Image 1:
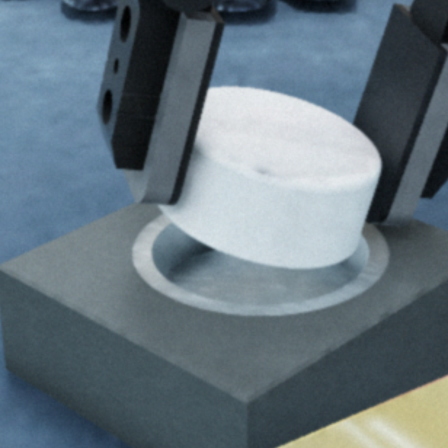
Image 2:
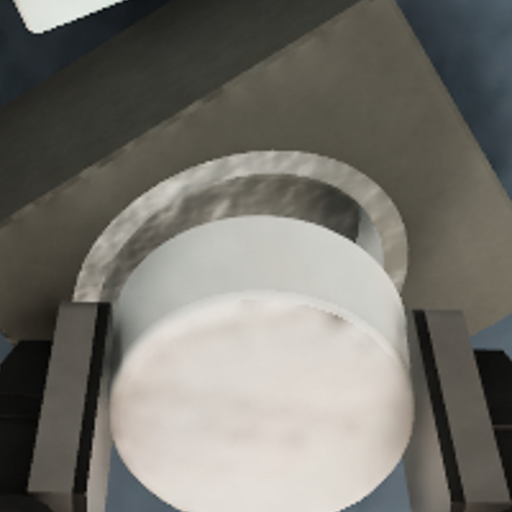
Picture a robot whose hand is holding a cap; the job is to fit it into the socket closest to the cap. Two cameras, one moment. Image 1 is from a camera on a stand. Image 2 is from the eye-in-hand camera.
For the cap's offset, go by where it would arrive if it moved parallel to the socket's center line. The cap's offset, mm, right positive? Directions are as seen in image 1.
-0.8 mm

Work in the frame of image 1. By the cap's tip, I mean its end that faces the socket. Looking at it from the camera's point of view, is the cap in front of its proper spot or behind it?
behind

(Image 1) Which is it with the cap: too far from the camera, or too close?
Too far from the camera, 1.6 mm.

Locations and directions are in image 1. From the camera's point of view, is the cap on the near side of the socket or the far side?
The far side.

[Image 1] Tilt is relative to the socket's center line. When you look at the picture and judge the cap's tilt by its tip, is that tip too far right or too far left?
The tip is too far left.
